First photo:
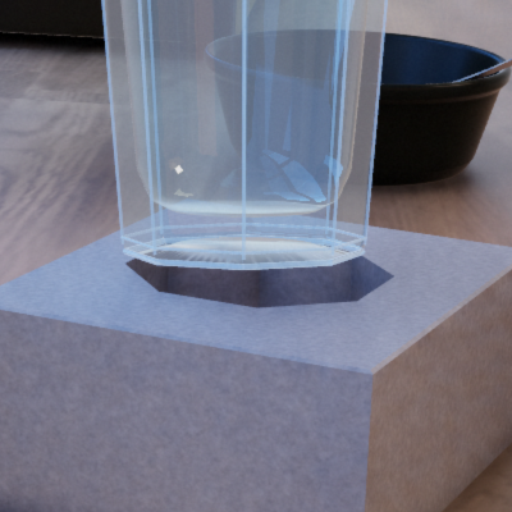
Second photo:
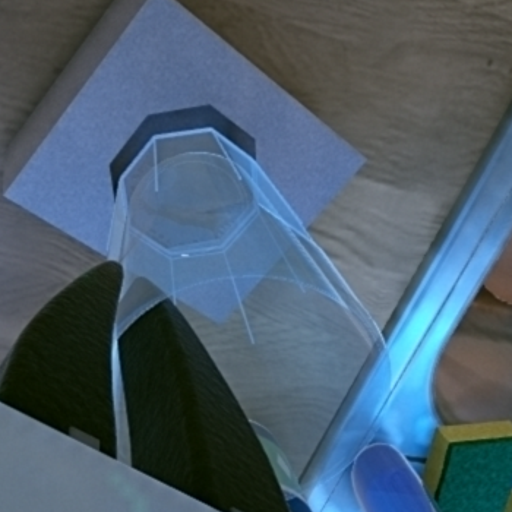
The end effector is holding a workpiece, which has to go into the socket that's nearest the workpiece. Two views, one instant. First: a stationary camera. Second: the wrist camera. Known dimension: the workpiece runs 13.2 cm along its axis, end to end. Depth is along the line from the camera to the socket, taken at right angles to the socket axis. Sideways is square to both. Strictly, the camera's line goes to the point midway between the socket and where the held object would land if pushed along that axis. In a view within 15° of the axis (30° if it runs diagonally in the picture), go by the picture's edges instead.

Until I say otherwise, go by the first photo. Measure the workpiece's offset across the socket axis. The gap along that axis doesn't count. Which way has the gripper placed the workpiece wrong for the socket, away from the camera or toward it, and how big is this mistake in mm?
Toward the camera, 2 mm.

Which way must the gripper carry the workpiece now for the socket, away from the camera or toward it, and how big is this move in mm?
Away from the camera, 2 mm.

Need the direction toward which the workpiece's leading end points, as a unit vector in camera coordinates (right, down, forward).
[-0.01, 0.99, 0.14]

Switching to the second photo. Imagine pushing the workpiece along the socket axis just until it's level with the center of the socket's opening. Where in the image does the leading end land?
(187, 189)

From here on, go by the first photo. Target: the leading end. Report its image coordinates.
(244, 255)

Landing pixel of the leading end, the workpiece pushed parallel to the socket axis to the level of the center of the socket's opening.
(243, 271)

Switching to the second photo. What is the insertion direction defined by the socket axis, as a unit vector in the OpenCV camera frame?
[-0.19, -0.42, 0.89]

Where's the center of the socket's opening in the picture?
(185, 179)

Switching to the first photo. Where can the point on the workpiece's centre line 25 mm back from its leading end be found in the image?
(244, 158)

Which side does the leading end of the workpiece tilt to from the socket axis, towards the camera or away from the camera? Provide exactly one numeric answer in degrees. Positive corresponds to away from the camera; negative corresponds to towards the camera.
-7.4

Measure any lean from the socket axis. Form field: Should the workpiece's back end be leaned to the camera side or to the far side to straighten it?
The back end should be leaned 7.4° to the camera side.

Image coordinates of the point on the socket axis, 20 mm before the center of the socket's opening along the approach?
(263, 194)

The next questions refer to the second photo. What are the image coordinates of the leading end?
(189, 193)

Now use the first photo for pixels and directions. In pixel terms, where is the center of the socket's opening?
(259, 269)

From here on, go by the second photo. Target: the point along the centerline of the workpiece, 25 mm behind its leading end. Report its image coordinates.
(196, 218)

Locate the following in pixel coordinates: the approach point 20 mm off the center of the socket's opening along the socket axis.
(197, 198)

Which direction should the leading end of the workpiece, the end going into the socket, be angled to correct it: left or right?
left

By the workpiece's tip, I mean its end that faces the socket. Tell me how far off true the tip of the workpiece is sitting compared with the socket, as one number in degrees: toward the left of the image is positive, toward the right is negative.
-6.9°
